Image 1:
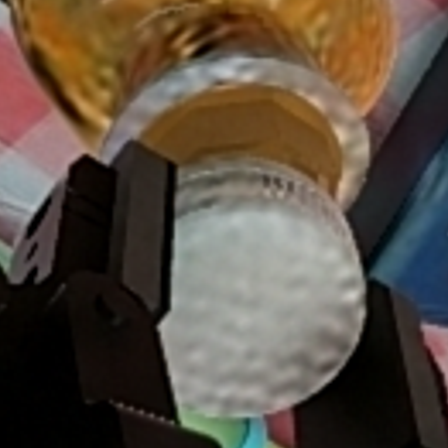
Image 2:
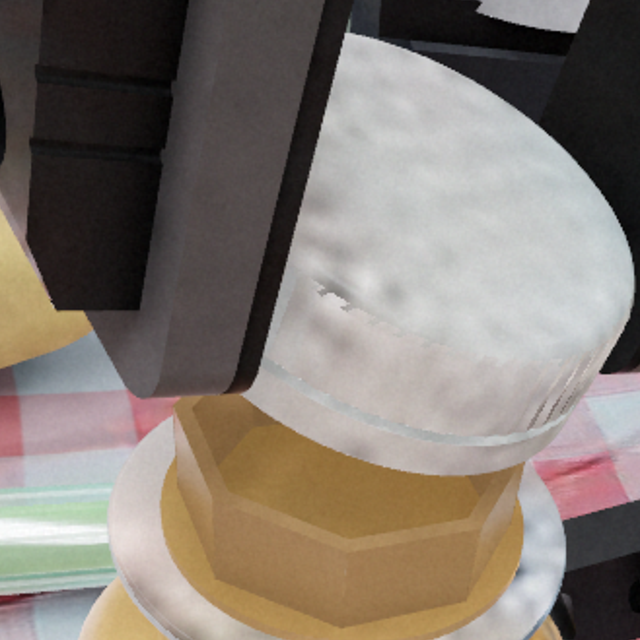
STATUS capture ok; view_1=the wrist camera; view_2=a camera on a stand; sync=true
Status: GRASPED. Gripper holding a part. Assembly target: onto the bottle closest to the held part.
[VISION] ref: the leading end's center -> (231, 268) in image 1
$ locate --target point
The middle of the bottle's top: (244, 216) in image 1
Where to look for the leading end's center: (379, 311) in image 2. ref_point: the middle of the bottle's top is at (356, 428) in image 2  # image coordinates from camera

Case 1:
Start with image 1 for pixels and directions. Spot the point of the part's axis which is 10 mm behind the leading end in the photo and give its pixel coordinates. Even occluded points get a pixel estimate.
(236, 303)

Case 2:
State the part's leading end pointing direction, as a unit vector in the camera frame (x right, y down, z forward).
[-0.08, -0.50, 0.87]

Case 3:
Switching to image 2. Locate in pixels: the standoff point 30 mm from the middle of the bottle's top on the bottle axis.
(381, 89)

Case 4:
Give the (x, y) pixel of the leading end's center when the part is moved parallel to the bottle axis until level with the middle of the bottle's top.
(371, 409)

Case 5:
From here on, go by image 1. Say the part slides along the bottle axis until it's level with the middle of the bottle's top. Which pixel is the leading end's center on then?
(222, 219)

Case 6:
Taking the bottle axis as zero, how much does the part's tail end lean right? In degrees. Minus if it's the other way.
-1

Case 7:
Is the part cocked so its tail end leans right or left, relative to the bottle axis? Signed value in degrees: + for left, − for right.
1

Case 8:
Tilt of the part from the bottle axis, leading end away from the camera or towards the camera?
away

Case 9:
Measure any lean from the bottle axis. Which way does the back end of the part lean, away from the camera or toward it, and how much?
Toward the camera, 15 degrees.
